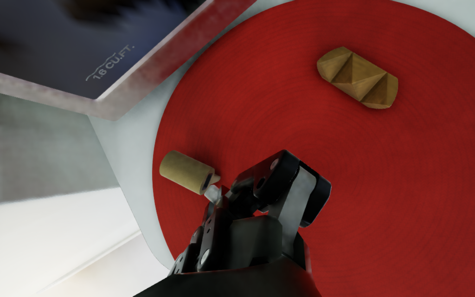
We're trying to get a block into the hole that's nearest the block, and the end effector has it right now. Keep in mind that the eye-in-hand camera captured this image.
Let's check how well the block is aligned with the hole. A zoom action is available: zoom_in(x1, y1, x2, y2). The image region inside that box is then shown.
zoom_in(150, 140, 250, 240)
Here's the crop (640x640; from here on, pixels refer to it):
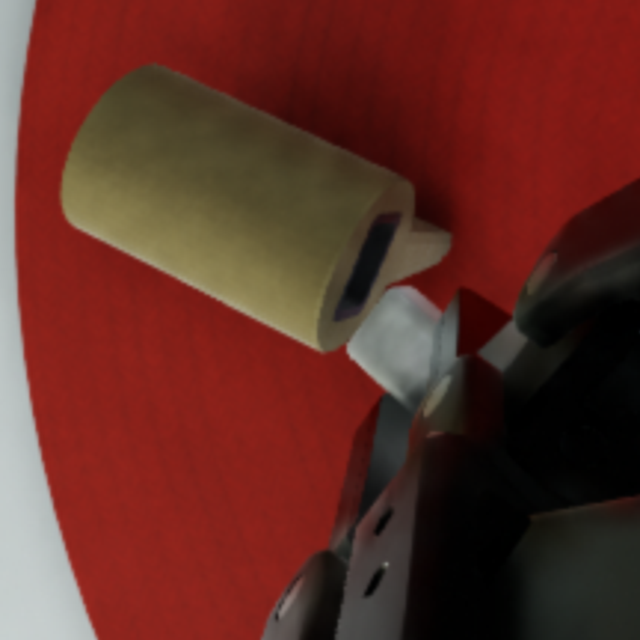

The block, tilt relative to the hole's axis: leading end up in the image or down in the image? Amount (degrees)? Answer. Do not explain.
14° up

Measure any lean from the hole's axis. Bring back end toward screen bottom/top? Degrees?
Toward screen top, 14°

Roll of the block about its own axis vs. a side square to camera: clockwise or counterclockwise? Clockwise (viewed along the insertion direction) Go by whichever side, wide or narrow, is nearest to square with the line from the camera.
Counterclockwise

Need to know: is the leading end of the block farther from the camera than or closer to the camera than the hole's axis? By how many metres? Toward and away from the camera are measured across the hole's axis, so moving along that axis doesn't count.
0.001 m closer
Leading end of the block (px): (375, 315)
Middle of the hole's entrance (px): (368, 265)
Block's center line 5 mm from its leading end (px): (401, 338)
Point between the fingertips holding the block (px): (474, 400)
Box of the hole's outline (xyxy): [337, 221, 397, 312]
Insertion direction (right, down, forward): [-0.90, -0.38, 0.23]
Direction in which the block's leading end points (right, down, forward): [-0.76, -0.58, 0.30]
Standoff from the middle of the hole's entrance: 0.005 m
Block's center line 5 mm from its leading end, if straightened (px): (406, 330)
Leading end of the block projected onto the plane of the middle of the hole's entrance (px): (348, 302)
